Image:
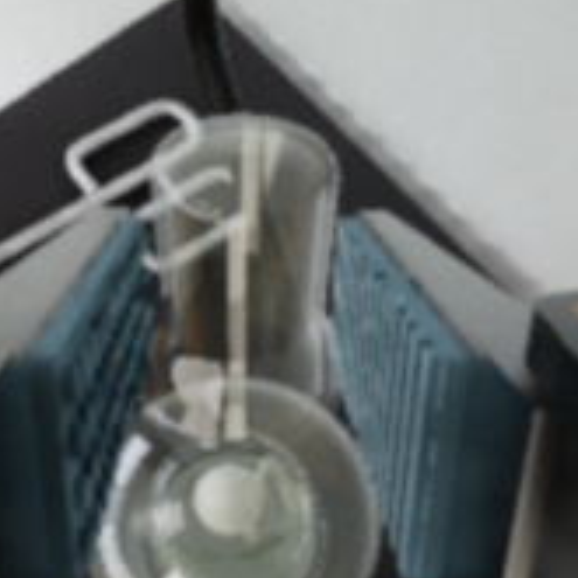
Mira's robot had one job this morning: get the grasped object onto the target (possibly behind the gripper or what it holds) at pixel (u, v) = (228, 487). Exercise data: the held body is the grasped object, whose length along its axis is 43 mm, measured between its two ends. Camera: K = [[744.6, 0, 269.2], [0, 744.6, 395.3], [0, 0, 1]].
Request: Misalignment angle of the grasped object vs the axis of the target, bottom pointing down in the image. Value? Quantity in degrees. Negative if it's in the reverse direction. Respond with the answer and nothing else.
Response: 26
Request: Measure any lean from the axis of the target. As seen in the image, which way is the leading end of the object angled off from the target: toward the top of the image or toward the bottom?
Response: bottom
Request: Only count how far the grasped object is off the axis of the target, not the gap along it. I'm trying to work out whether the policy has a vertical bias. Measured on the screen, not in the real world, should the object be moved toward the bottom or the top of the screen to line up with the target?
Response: Bottom
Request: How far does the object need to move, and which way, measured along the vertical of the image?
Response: 10 mm toward the bottom
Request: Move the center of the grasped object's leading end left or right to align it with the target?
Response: Left
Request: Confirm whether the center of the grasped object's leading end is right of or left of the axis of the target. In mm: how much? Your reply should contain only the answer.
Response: 3 mm right
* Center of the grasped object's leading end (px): [242, 374]
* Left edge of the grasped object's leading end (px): [138, 373]
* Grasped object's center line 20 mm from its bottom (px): [243, 280]
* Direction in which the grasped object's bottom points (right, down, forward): [-0.03, 0.67, 0.74]
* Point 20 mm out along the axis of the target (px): [226, 471]
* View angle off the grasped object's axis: 44°
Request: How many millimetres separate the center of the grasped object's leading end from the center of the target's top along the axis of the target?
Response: Hard to tell when looking along the axis: roughly 42 to 61 mm. A look from the side would settle it.
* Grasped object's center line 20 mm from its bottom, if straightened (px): [241, 331]
